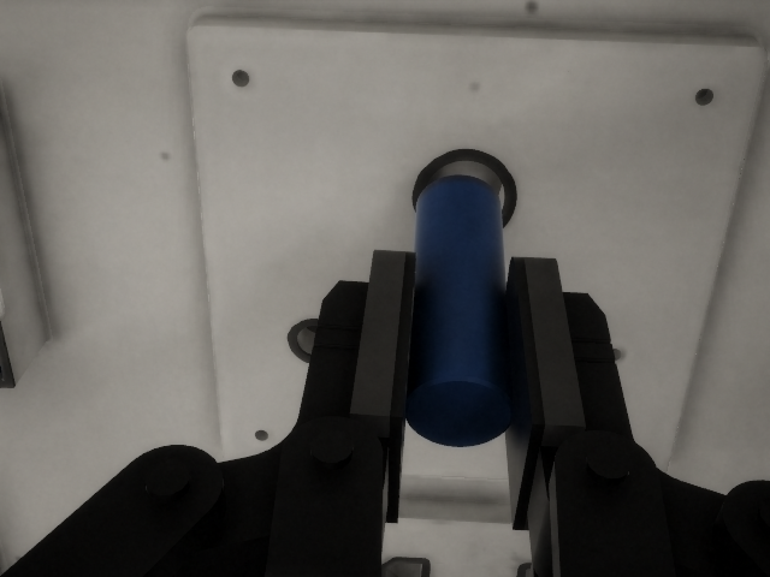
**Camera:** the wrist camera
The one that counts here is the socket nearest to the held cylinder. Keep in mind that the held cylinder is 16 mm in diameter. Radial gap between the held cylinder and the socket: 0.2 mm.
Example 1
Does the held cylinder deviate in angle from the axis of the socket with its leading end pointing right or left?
Right
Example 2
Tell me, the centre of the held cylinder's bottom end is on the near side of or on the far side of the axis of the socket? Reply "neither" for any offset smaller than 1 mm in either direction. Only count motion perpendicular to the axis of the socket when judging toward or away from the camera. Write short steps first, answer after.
Leading end at [458, 208], socket at [464, 198]
Gap along the axis ≈ 17.3 mm
Pushed straight in, it lands at [456, 172]
Its miss has a component of 26.0 px to the near side
Scale that way ≈ 4.46 px/mm
Offset = 26.0 / 4.46 = 5.8 mm
Answer: Near side
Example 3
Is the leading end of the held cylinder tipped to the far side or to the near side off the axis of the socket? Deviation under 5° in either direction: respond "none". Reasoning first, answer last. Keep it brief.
If it were straight, the held cylinder would be seen about 25° from end-on
It's seen about 37° from end-on
Its back end leans 37 - 25 = 12° to the far side, so its leading end points to the near side
Answer: Near side
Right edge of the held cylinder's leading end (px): [501, 206]
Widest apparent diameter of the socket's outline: 81 px
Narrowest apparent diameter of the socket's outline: 73 px
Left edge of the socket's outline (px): [423, 201]
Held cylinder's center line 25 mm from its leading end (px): [458, 298]
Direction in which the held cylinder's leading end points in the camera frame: [0.06, -0.67, 0.74]
